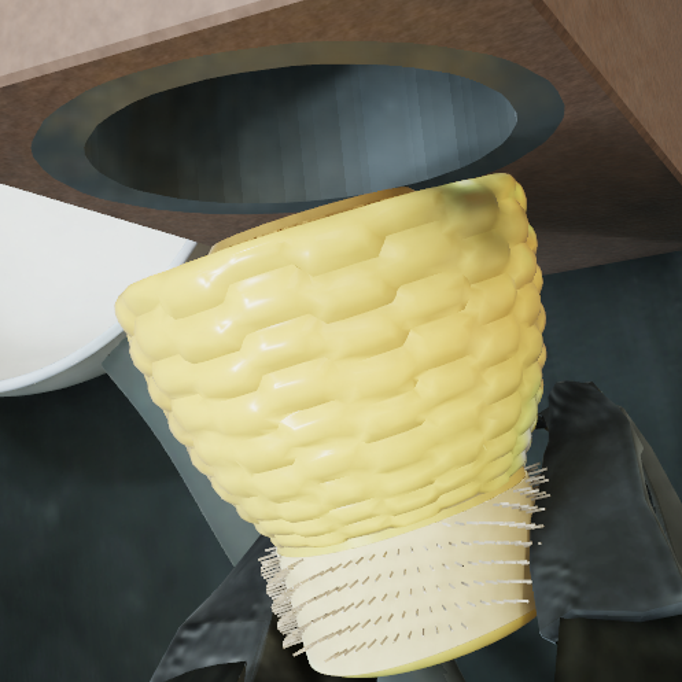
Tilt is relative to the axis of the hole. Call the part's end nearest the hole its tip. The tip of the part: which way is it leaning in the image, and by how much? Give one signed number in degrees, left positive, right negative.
12°
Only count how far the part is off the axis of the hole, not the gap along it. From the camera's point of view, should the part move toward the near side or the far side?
Toward the far side.
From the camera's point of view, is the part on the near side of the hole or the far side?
The near side.
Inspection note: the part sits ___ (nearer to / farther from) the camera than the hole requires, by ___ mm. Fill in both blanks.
Nearer to, 2.5 mm
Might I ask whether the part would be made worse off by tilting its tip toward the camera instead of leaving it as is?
Yes
